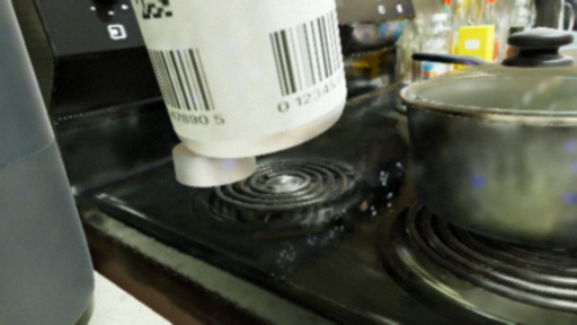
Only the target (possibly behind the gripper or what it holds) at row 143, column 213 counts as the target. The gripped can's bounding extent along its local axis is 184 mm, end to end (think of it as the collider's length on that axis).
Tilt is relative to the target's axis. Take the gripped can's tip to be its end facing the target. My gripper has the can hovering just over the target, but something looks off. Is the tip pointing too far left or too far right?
Too far right.
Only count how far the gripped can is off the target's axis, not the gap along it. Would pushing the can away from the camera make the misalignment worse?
No
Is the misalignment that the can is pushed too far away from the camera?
No
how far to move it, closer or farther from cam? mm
farther, 4.2 mm
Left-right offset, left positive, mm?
-16.6 mm
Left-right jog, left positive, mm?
16.6 mm
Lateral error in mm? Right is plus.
16.6 mm
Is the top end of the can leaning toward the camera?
Yes
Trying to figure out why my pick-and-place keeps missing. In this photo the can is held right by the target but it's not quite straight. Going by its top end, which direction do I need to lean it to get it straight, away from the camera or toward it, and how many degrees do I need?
Away from the camera, 7.1°
